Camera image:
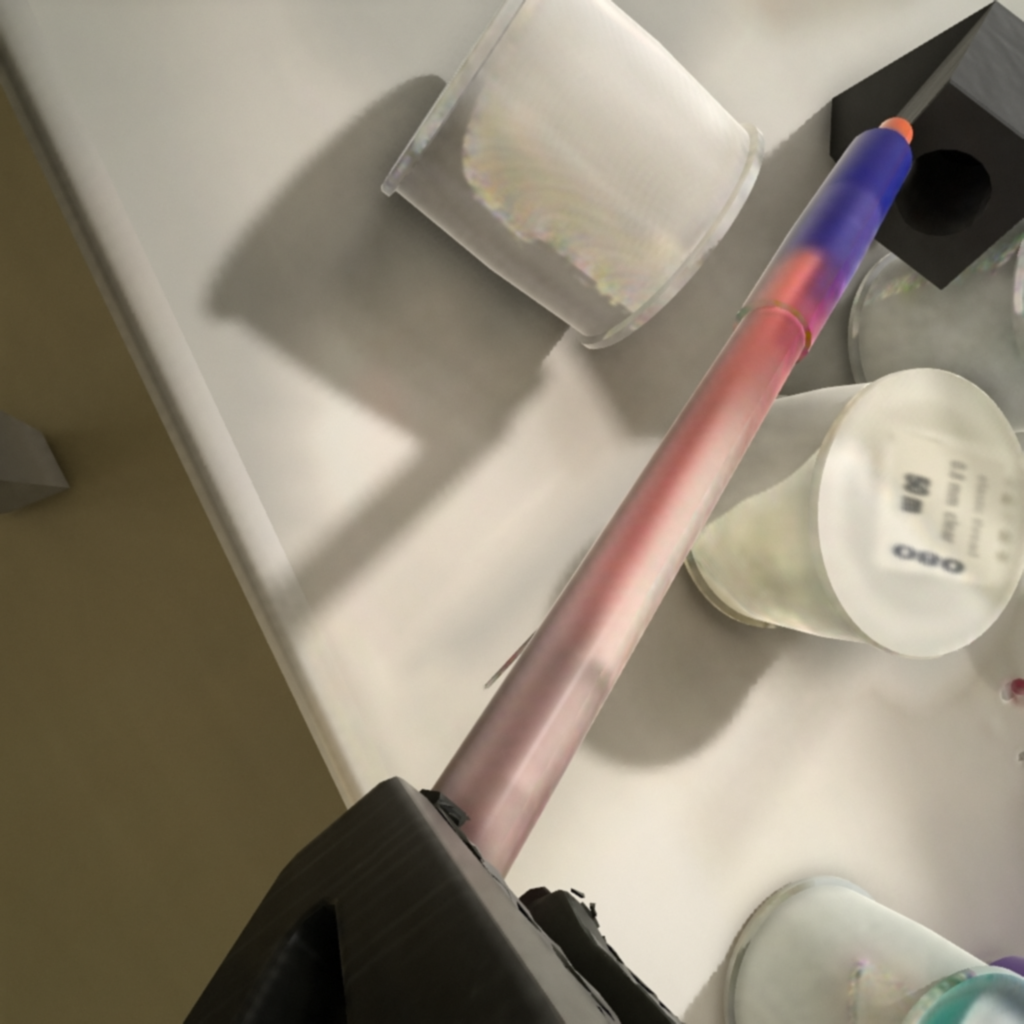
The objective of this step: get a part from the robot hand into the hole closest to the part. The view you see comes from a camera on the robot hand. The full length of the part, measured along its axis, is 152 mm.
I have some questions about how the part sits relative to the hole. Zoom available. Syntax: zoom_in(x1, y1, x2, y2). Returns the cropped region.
zoom_in(664, 0, 1024, 360)
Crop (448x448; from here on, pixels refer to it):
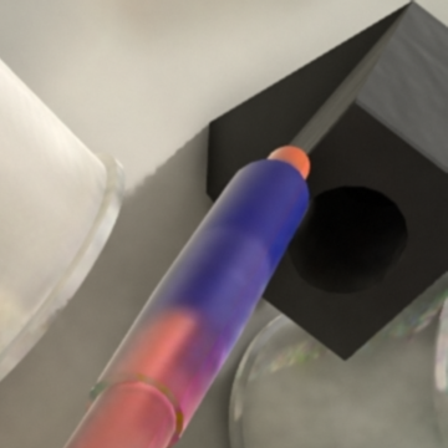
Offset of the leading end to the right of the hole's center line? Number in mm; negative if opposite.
-12
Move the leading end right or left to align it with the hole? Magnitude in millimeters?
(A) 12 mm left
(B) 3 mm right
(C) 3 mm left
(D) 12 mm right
D
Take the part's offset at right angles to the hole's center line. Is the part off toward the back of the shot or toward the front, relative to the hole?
Toward the front
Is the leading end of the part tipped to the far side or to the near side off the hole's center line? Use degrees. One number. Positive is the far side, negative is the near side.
1
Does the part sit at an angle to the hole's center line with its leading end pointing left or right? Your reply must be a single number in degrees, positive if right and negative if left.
0
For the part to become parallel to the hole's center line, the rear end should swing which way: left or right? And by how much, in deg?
0°
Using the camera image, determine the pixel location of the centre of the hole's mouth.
[345, 241]
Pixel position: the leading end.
[289, 163]
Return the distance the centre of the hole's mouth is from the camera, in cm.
18.1 cm
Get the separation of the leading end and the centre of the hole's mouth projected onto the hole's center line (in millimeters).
9 mm
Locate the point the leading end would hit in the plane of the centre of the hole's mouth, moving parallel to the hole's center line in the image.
[306, 136]
